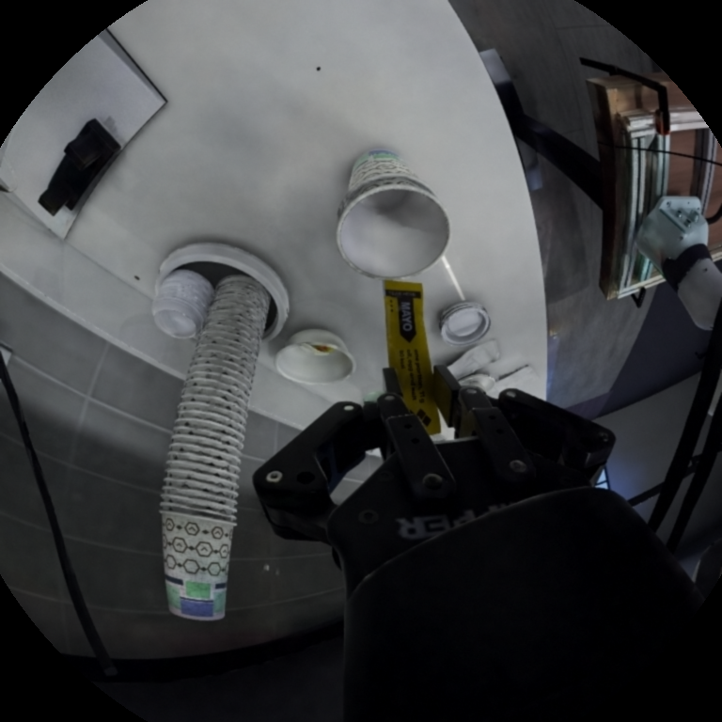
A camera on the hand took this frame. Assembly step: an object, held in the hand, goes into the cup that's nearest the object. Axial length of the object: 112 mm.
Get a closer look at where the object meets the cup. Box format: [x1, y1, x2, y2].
[210, 140, 540, 470]
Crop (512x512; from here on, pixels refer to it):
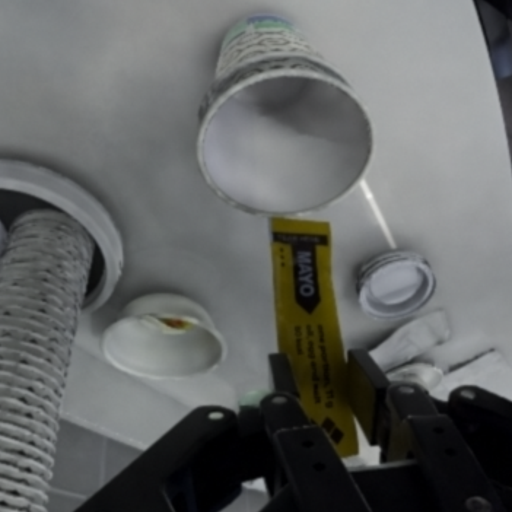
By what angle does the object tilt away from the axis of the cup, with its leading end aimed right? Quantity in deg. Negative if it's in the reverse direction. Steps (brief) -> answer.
Leading end at [298, 218]
50 mm back along its center line: [310, 314]
If it were straight, that would be at [314, 304]
The difference has a component of 5.5 px left
At about 2.45 px/mm, that's 5.5 / 2.45 = 2.2 mm
Its tail end leans asin(2.2 / 50) = 3° that way, so its leading end points right
=> 3
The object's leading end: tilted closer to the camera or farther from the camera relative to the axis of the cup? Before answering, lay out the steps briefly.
Leading end at [298, 218]
50 mm back along its center line: [310, 314]
If it were straight, that would be at [314, 304]
The difference has a component of 10.2 px farther from the camera
At about 1.4 px/mm, that's 10.2 / 1.4 = 7.3 mm
Its tail end leans asin(7.3 / 50) = 8° that way, so its leading end points closer to the camera
=> Closer
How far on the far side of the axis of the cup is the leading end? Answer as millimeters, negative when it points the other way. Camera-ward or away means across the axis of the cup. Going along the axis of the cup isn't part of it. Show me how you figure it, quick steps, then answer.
Leading end at [298, 218], cup at [287, 151]
Gap along the axis ≈ 31.7 mm
Pushed straight in, it lands at [290, 177]
Its miss has a component of 26.1 px farther from the camera
Scale that way ≈ 1.56 px/mm
Offset = 26.1 / 1.56 = 16.7 mm
=> 16.7
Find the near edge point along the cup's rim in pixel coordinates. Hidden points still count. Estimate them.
[270, 77]
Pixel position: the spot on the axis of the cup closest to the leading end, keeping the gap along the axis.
[296, 191]
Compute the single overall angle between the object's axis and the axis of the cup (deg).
9
